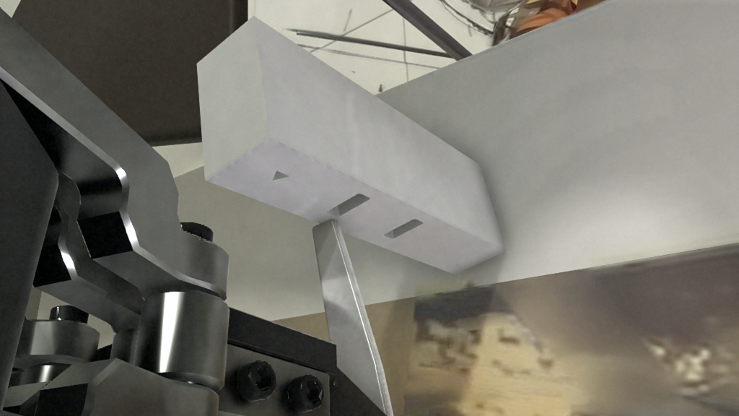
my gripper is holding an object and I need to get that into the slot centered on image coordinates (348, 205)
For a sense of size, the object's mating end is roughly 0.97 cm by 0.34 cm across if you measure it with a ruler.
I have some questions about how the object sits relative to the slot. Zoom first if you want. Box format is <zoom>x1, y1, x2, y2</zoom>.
<zoom>220, 140, 440, 360</zoom>
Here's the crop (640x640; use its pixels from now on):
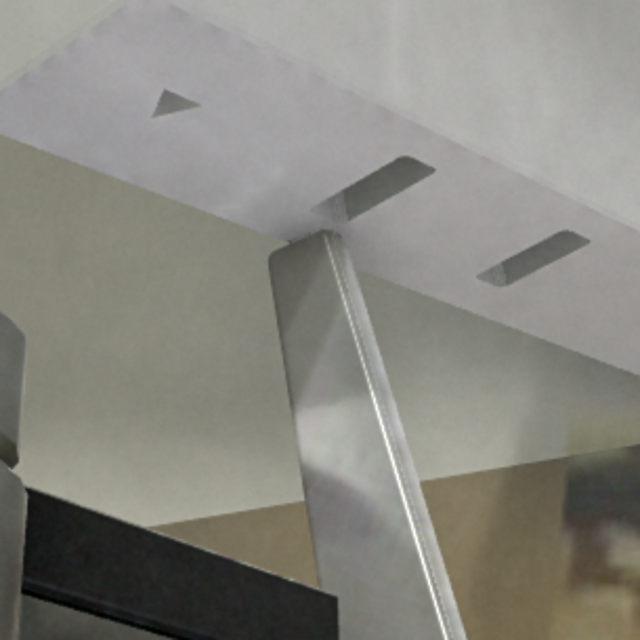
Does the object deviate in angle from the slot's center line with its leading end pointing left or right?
left
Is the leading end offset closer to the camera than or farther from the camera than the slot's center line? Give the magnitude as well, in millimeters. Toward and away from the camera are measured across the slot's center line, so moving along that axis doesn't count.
farther, 7.5 mm
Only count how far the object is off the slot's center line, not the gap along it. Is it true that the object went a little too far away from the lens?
Yes
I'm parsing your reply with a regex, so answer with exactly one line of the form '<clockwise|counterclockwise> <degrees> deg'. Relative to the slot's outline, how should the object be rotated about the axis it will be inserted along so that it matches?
counterclockwise 11 deg
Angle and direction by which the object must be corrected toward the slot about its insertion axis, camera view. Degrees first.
11° counterclockwise
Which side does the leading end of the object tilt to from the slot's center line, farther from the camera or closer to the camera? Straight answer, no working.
farther
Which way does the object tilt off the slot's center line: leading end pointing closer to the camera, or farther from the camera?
farther
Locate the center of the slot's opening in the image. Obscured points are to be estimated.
(372, 190)
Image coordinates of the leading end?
(305, 244)
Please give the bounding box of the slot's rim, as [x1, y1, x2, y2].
[307, 154, 439, 224]
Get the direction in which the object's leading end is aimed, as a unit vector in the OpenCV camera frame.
[-0.22, -0.83, 0.51]
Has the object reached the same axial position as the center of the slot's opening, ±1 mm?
yes
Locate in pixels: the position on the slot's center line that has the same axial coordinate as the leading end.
(372, 190)
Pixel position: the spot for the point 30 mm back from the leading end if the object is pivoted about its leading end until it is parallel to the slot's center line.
(361, 575)
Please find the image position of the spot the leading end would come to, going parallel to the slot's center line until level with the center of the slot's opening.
(305, 244)
